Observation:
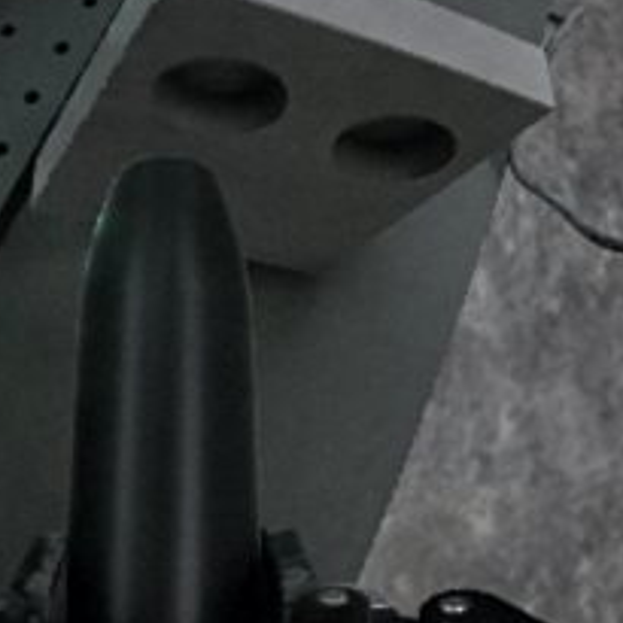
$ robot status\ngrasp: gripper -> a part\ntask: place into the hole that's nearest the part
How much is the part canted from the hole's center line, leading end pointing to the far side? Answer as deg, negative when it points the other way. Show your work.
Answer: If it were straight, the part would be seen about 61° from end-on
It's seen about 57° from end-on
Its rear end leans 61 - 57 = 4° to the near side, so its leading end points to the far side
Answer: 4
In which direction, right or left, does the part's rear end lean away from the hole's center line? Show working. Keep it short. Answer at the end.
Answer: Leading end at (165, 181)
50 mm back along its center line: (165, 376)
If it were straight, that would be at (151, 382)
The difference has a component of 13.9 px right
At about 4.61 px/mm, that's 13.9 / 4.61 = 3.0 mm
Its rear end leans asin(3.0 / 50) = 3° that way, so its leading end points left
Answer: Right
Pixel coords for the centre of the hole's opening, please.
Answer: (218, 98)
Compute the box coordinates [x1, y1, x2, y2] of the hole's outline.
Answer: [149, 56, 288, 135]
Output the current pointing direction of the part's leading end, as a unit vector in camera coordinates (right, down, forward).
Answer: [0.01, -0.87, 0.49]
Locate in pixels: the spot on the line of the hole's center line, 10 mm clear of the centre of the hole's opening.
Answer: (217, 131)
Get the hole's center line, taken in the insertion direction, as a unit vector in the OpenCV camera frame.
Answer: [0.07, -0.90, 0.42]
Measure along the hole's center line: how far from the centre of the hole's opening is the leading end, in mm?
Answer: 25.3 mm
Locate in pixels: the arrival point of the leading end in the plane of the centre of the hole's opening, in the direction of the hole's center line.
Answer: (172, 94)
